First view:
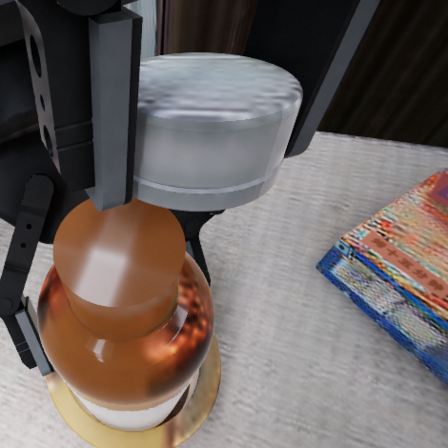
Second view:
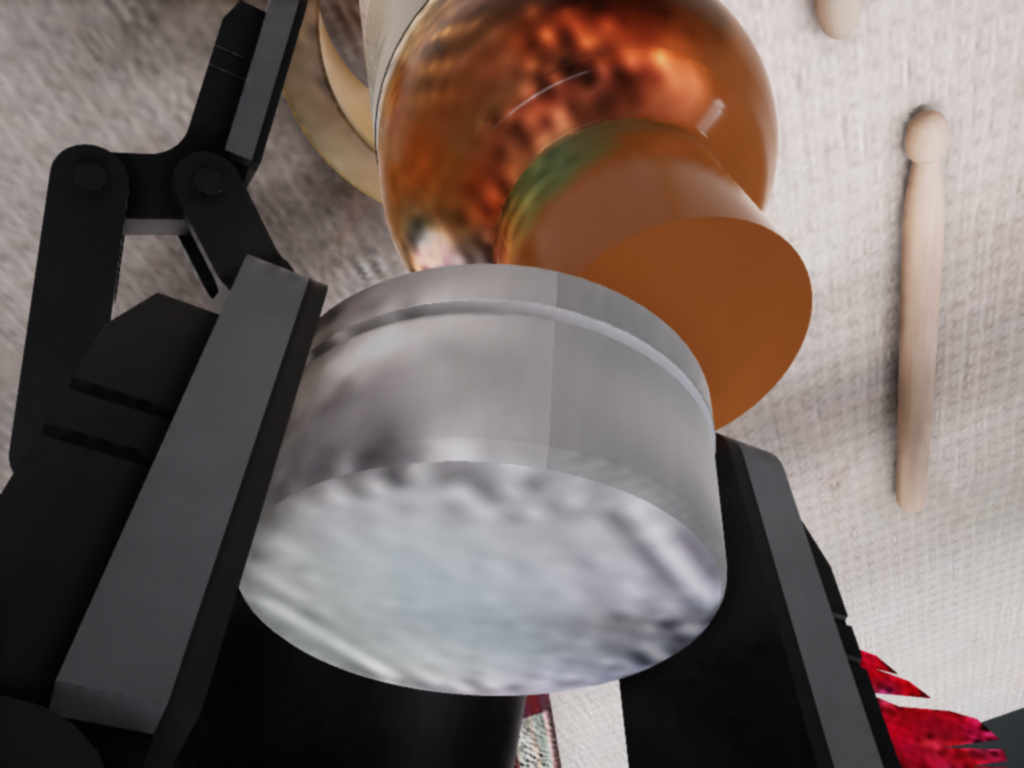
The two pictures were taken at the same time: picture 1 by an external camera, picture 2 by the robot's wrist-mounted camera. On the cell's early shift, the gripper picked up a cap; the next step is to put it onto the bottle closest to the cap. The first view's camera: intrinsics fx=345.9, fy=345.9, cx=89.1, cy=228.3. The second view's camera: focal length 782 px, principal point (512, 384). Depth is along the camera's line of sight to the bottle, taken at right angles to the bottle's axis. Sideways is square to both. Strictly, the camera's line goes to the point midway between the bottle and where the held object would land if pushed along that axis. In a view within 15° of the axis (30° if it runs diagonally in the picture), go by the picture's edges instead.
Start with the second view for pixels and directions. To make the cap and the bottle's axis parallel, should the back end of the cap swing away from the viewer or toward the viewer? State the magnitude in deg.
1° toward
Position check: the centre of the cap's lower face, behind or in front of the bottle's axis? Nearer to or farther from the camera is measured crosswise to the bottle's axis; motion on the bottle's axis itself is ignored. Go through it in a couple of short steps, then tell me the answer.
The second view: leading end at (495, 426), bottle at (674, 348)
The first view: leading end at (186, 159), bottle at (117, 243)
Let g be the gap along the axis, d the offset away from the second view's camera, and s the offset to the right in the second view
s ≈ -20.6 mm
In the second view it looks -2.1 mm out along the axis: 0.7 g + 0.7 d + 0.11 s = -2.1
In the first view it looks 19.5 mm across the axis (right is positive): -0.91 d - 0.41 s = 19.5
Solving: g = 12.4 mm, d = -12.1 mm
So: In front
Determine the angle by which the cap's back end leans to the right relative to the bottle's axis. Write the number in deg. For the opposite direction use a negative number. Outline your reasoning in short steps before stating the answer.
Leading end at (495, 426)
10 mm back along its center line: (490, 514)
If it were straight, that would be at (517, 504)
The difference has a component of 29.8 px to the left
At about 11.23 px/mm, that's 29.8 / 11.23 = 2.7 mm
Its back end leans asin(2.7 / 10) = 16° that way, so its leading end points to the right
So: -16
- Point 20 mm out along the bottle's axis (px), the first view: (110, 195)
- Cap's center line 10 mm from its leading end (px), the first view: (192, 120)
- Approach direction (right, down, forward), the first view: [0.14, 0.54, 0.83]
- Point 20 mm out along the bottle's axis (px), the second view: (748, 471)
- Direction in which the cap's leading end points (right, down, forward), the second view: [0.03, -0.74, 0.67]
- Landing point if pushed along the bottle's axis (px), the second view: (473, 349)
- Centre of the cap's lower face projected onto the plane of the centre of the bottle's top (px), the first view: (182, 191)
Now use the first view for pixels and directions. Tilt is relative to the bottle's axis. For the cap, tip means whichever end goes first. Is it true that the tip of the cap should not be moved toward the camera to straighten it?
Yes
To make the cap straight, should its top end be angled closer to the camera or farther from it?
It should be angled closer to the camera.
